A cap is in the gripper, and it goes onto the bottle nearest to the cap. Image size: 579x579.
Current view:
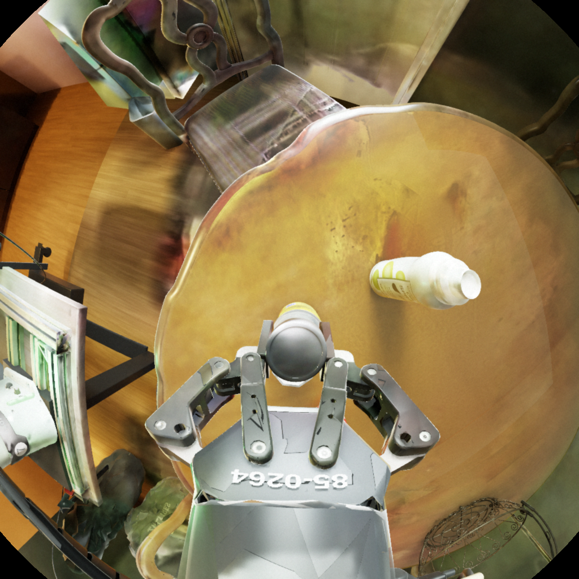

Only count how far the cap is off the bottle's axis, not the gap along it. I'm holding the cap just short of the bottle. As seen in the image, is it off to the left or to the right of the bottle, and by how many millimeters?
To the right, 1.1 mm
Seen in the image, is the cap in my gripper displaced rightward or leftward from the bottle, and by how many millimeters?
Rightward, 1.1 mm
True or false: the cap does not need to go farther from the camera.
False
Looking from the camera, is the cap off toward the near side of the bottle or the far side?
Near side
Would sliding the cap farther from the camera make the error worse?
No
